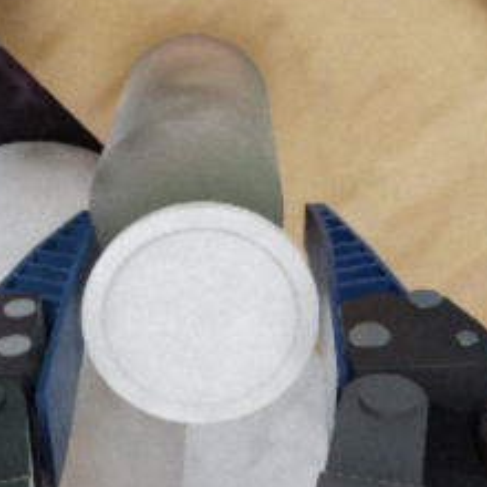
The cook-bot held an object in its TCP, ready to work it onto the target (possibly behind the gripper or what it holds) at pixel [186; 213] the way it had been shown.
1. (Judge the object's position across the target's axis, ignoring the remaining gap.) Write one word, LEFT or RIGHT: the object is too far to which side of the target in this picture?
RIGHT
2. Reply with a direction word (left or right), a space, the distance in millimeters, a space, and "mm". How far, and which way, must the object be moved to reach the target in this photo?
left 3.7 mm
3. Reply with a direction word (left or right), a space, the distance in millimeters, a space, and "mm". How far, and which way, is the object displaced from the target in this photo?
right 3.7 mm
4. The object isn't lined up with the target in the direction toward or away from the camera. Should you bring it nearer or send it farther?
Nearer
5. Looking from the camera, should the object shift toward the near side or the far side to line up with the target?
Near side
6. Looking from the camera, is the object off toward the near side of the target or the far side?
Far side
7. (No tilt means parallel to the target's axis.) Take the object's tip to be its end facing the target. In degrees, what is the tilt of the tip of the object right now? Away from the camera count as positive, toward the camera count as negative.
+4°
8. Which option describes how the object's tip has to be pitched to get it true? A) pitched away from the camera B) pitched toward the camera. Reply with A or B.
B
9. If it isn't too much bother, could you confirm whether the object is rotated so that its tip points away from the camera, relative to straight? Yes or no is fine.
Yes
